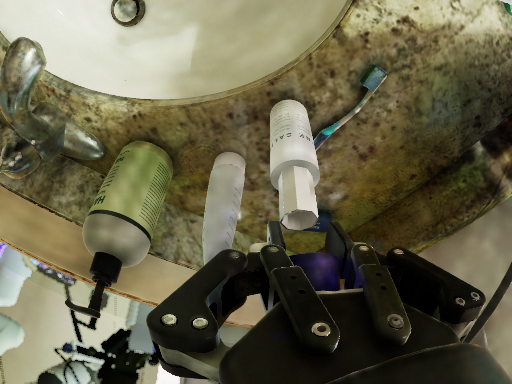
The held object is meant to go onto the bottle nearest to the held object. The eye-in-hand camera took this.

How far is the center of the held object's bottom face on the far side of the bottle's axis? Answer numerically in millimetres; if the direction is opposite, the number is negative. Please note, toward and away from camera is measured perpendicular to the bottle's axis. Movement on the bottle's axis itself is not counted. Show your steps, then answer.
Leading end at [308, 261], bottle at [299, 220]
Gap along the axis ≈ 23.2 mm
Pushed straight on, it lands at [305, 228]
Its miss has a component of 8.5 px away from the camera
Scale that way ≈ 0.89 px/mm
Offset = 8.5 / 0.89 = 9.6 mm
=> 9.6
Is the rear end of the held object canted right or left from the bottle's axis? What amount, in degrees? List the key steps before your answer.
Leading end at [308, 261]
10 mm back along its center line: [309, 277]
If it were straight, that would be at [309, 277]
The difference has a component of 0.4 px left
At about 1.74 px/mm, that's 0.4 / 1.74 = 0.2 mm
Its rear end leans asin(0.2 / 10) = 1° that way, so its leading end points right
=> left, 1 degree
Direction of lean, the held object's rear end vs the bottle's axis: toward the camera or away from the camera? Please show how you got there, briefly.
Leading end at [308, 261]
10 mm back along its center line: [309, 277]
If it were straight, that would be at [309, 277]
The difference has a component of 1.1 px away from the camera
At about 0.65 px/mm, that's 1.1 / 0.65 = 1.7 mm
Its rear end leans asin(1.7 / 10) = 10° that way, so its leading end points toward the camera
=> away
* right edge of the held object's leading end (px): [338, 259]
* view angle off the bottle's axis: 55 degrees
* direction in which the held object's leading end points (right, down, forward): [0.02, -0.85, 0.52]
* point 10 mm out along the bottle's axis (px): [300, 234]
